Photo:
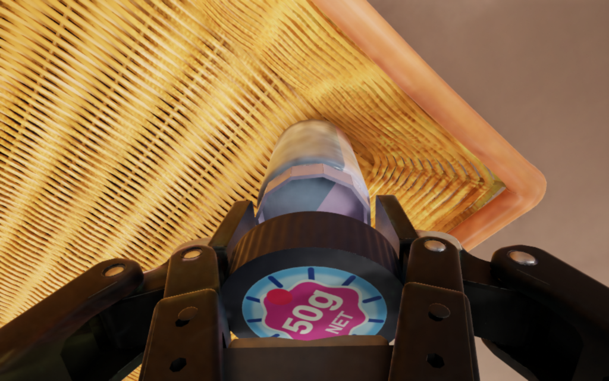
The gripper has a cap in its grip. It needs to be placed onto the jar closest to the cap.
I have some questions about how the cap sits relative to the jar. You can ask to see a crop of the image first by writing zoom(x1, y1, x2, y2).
zoom(170, 120, 410, 360)
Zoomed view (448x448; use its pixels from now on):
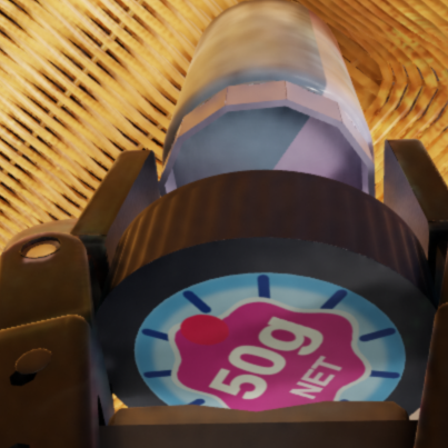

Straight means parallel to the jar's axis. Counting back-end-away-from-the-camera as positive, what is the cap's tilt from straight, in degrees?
7 degrees

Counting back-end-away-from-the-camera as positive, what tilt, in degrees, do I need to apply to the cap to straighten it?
-7 degrees

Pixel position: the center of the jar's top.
(267,199)

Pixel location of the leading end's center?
(268,290)

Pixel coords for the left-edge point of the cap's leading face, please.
(114,287)

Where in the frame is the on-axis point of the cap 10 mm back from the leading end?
(267,343)

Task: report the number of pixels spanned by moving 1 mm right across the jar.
4.8

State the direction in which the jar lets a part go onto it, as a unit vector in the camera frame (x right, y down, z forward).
[0.03, -0.45, 0.89]

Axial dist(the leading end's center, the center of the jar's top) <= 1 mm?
no

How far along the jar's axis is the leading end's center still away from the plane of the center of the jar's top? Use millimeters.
27 mm

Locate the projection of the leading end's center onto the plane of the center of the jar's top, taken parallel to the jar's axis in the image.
(268,200)

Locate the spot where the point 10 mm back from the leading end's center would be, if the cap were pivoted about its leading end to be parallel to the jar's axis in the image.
(268,337)
